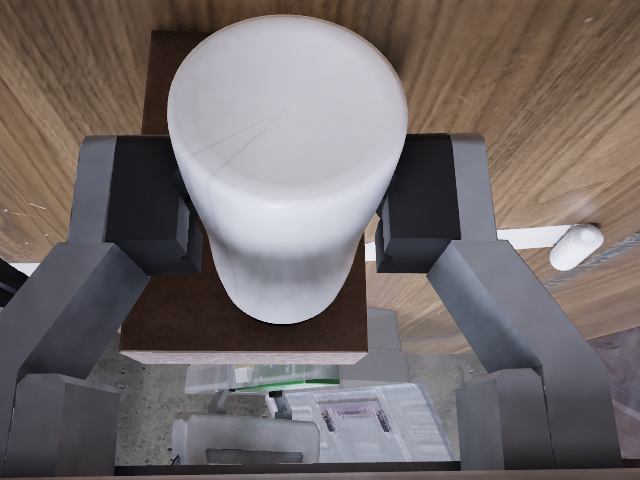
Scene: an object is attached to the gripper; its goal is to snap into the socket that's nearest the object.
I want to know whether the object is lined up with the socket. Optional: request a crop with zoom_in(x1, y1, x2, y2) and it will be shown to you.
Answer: zoom_in(100, 30, 450, 380)
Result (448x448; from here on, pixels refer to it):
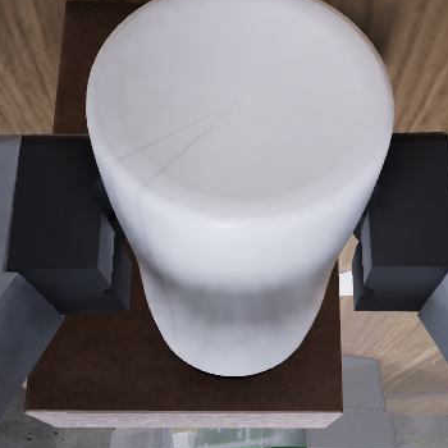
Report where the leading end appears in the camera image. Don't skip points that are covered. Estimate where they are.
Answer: [234, 307]
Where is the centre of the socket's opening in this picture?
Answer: [233, 312]
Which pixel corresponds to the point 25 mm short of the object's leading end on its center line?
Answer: [235, 267]
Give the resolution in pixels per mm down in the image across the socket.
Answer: 4.3
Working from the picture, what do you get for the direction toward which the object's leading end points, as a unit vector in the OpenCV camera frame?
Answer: [-0.07, 0.32, 0.95]
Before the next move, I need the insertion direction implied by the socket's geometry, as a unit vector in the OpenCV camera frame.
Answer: [-0.07, 0.31, 0.95]
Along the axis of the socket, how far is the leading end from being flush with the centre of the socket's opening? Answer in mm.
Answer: Can't tell exactly when looking along the axis: about 11 to 28 mm. A side view would settle it.
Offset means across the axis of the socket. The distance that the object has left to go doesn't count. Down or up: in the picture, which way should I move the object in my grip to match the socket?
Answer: up
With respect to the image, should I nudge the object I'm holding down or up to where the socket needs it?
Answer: up
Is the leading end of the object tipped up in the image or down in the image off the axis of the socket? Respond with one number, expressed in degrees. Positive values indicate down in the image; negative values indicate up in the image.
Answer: 1
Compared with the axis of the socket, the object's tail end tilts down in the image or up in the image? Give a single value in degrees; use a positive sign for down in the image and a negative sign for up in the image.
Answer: -1
